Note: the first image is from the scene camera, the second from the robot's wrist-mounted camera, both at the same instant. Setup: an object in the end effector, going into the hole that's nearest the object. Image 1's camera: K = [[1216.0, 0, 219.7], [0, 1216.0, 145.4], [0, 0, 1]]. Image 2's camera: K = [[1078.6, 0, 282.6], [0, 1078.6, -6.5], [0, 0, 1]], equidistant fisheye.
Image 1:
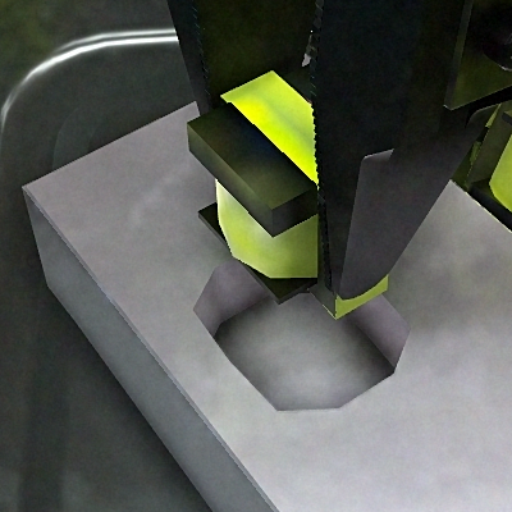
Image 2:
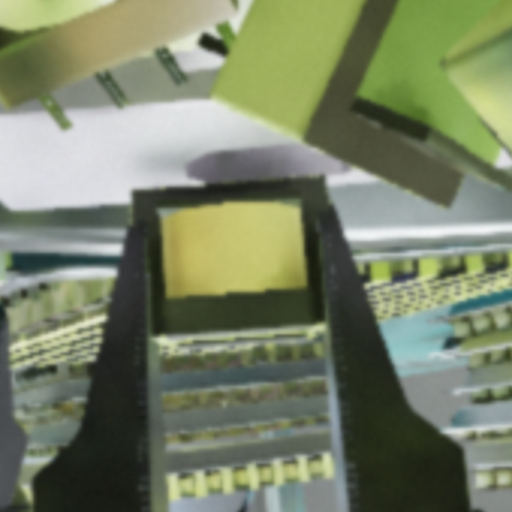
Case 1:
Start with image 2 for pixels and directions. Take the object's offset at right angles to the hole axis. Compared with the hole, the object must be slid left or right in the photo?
Right
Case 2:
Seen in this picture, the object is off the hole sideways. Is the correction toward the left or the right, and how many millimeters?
Toward the right, 7.0 mm
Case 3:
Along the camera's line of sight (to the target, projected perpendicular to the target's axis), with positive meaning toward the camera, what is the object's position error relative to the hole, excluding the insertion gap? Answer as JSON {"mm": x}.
{"mm": 5.3}
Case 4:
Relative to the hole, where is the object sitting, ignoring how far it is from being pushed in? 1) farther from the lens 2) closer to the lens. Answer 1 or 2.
2
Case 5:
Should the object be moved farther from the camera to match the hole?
Yes
